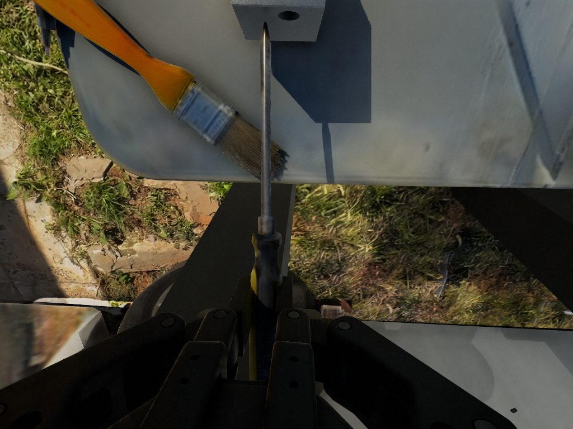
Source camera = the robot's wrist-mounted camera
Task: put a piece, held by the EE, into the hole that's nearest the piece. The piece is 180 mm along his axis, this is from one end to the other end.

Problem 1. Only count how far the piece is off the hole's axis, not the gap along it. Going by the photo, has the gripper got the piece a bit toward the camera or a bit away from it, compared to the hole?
A bit away from the camera, 2.1 mm.
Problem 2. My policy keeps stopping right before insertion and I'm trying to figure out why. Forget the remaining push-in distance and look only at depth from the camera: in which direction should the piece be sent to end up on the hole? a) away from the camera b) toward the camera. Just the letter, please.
b
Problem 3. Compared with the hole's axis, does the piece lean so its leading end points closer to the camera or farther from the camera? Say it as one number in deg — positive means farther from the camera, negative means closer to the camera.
1
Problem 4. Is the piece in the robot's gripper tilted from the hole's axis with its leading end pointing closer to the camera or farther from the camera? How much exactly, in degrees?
1° farther
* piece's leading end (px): (265, 22)
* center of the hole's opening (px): (288, 16)
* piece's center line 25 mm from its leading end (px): (265, 85)
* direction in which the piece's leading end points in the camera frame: [0.02, -0.98, -0.21]
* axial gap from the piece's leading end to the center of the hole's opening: 2.1 mm
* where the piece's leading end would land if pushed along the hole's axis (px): (265, 17)
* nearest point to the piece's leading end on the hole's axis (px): (288, 21)
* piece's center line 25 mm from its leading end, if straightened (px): (265, 85)
